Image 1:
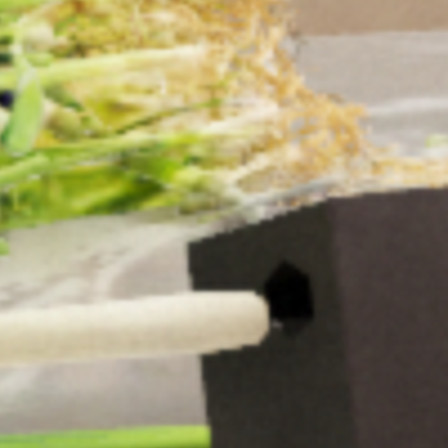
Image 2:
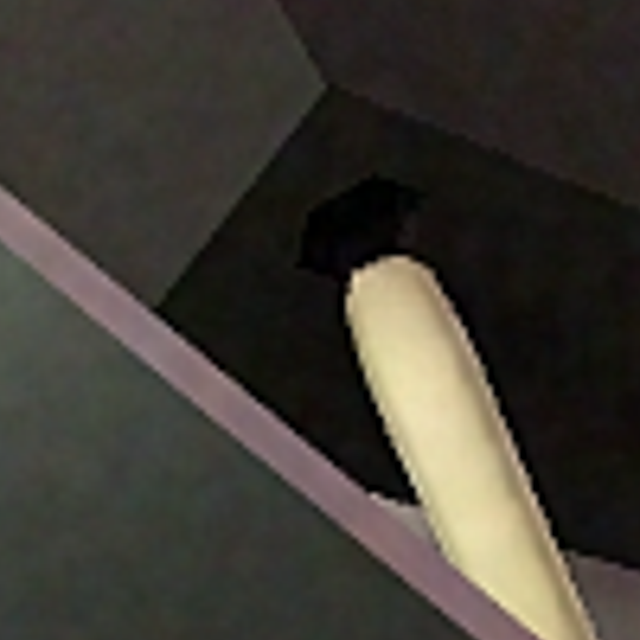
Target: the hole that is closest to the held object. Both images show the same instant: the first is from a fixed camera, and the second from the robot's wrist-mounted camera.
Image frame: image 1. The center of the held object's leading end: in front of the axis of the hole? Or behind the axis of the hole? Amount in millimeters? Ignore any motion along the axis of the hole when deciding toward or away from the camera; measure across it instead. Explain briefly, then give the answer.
Image 1: leading end at (265, 317), hole at (288, 299)
Image 2: leading end at (380, 274), hole at (361, 230)
Let g be the gap along the axis, d the offset away from image 1's camera, and s the offset downward in image 1
s ≈ 1.6 mm
In image 1 it looks 2.7 mm out along the axis: 0.81 g + 0.59 d = 2.7
In image 2 it looks -0.3 mm across the axis (right is positive): -0.88 d + 0.48 s = -0.3
Solving: g = 2.4 mm, d = 1.2 mm
=> behind, 1.2 mm
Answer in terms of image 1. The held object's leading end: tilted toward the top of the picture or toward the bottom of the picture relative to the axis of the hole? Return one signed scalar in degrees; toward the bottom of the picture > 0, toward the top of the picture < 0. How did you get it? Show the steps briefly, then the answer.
Leading end at (265, 317)
20 mm back along its center line: (107, 331)
If it were straight, that would be at (113, 337)
The difference has a component of 7.1 px toward the top of the picture
At about 8.98 px/mm, that's 7.1 / 8.98 = 0.8 mm
Its rear end leans asin(0.8 / 20) = 2° that way, so its leading end points toward the bottom of the picture
=> 2
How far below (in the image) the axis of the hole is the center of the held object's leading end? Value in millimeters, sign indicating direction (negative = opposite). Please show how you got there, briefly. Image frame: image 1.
Leading end at (265, 317), hole at (288, 299)
Gap along the axis ≈ 2.5 mm
Pushed straight in, it lands at (283, 314)
Its miss has a component of 14.1 px toward the bottom of the picture
Scale that way ≈ 8.62 px/mm
Offset = 14.1 / 8.62 = 1.6 mm
=> 1.6
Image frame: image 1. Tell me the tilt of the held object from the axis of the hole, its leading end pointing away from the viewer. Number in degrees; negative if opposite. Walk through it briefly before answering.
If it were straight, the held object would be seen about 55° from end-on
It's seen about 58° from end-on
Its rear end leans 58 - 55 = 3° away from the viewer, so its leading end points toward the viewer
=> -3
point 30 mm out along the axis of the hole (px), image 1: (55, 330)
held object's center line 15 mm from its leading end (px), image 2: (450, 435)
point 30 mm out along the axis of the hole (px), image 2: (538, 550)
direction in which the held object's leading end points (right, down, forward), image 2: [-0.31, -0.67, 0.68]
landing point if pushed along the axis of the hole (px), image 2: (367, 250)
